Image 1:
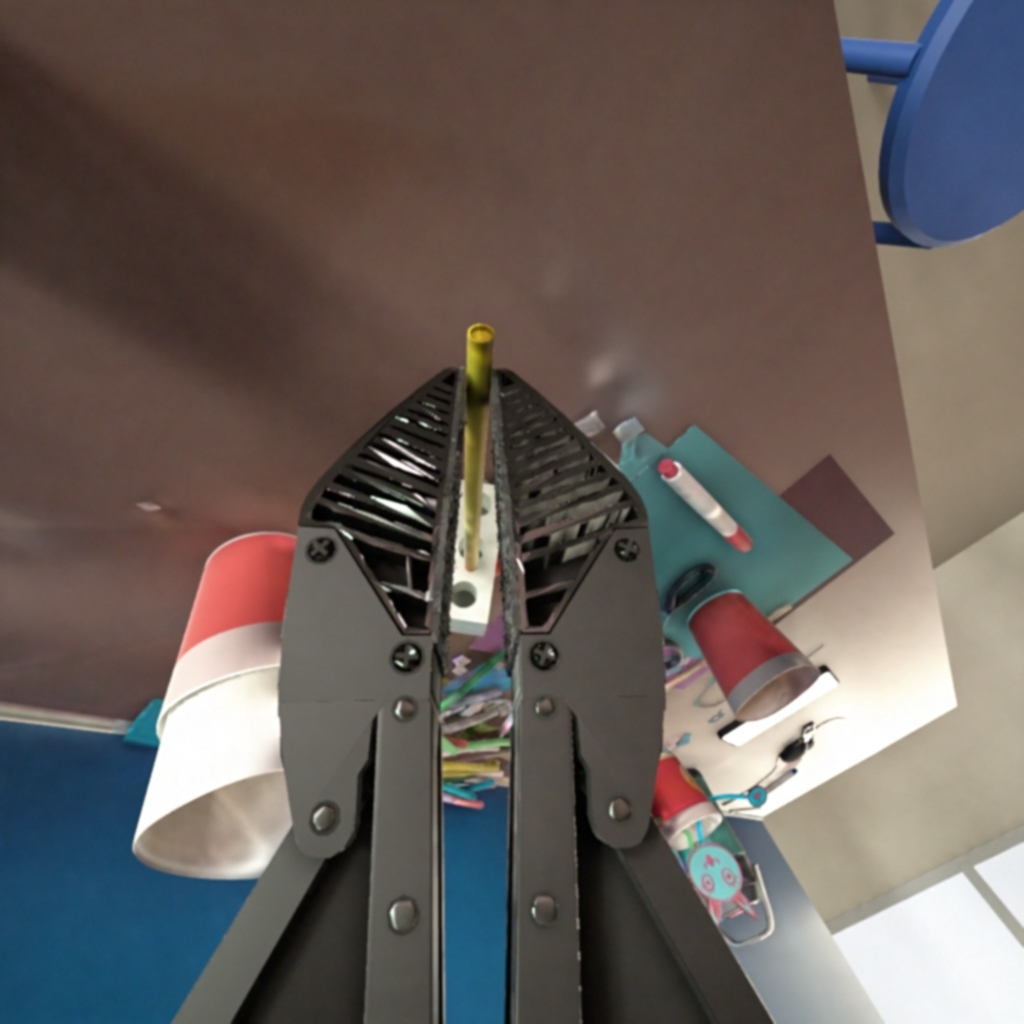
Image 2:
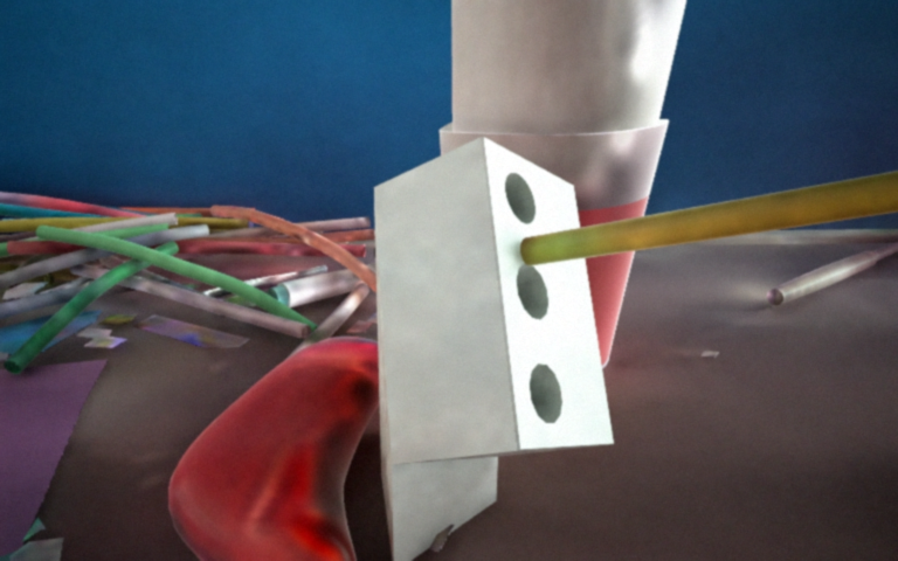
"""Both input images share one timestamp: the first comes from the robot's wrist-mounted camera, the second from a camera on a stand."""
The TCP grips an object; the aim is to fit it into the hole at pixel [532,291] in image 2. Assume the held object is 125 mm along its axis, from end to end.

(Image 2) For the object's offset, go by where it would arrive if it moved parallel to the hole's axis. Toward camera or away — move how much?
1.6 mm toward the camera.

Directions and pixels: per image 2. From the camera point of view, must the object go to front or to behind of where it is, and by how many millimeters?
To front, 1.6 mm

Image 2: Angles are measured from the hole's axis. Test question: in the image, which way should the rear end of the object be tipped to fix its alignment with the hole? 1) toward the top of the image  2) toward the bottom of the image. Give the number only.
1

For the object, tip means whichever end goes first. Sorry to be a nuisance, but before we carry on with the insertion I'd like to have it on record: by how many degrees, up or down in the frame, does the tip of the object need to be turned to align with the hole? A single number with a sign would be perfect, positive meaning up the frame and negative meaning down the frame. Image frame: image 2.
-7.5°

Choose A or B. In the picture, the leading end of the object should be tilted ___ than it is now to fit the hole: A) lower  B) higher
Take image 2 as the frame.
A

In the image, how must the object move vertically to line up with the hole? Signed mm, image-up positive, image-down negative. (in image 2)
-8.1 mm

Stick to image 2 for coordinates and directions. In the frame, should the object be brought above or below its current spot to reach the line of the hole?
Below

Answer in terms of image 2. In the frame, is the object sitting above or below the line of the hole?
Above
